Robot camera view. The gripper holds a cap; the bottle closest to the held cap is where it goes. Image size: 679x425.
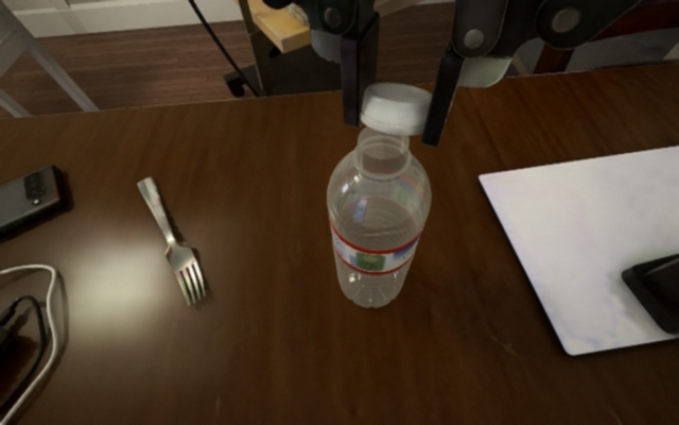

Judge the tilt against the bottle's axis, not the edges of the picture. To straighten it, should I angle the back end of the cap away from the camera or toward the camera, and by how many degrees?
Toward the camera, 21 degrees
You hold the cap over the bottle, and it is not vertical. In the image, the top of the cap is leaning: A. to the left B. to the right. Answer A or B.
B
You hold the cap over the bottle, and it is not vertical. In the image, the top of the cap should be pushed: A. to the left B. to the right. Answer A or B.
A
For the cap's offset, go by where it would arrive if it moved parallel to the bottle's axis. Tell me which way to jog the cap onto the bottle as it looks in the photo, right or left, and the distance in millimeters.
Left, 3.8 millimeters
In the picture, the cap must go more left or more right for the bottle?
More left
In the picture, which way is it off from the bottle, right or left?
right
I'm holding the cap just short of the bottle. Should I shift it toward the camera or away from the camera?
I should shift it away from the camera.
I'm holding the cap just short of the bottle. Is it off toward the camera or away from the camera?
It's off toward the camera.
